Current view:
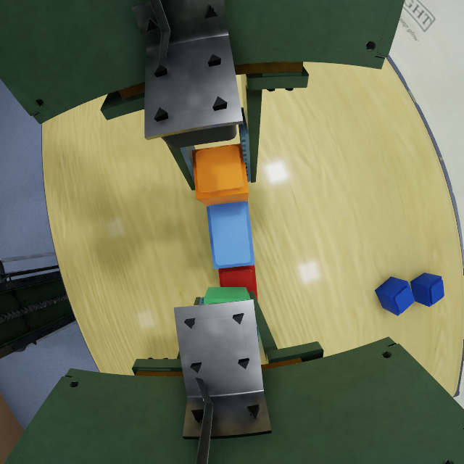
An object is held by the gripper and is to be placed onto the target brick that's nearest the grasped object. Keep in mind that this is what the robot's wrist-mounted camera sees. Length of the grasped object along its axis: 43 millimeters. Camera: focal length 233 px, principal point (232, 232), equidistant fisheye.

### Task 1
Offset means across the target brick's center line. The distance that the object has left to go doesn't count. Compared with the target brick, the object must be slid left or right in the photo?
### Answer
Right
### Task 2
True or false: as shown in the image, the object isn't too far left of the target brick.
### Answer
False
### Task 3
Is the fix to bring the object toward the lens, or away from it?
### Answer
Toward the lens, 17.1 mm.
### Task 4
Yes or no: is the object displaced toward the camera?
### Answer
No
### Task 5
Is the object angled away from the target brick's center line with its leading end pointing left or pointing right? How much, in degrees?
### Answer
Can't tell exactly from this view: probably between 23° left and 6° right. A closer look or another angle would help.
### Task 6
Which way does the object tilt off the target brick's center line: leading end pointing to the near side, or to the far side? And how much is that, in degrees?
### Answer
Hard to tell from this view: somewhere between 12° to the near side and 16° to the far side. I'd look again from closer, or from another side.
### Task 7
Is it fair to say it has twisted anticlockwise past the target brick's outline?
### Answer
No
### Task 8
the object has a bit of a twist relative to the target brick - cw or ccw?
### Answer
cw
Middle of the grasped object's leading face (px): (226, 305)
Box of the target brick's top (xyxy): [220, 269, 255, 302]
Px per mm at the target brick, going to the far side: 1.1
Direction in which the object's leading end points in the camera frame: [-0.02, 0.02, 1.00]
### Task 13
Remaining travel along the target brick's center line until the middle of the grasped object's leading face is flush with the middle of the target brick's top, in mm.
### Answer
Can't tell exactly when looking along the axis: probably 0 to 20 mm. A look from the side would help.
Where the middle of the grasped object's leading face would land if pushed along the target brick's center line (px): (227, 303)
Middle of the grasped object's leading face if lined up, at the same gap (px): (238, 287)
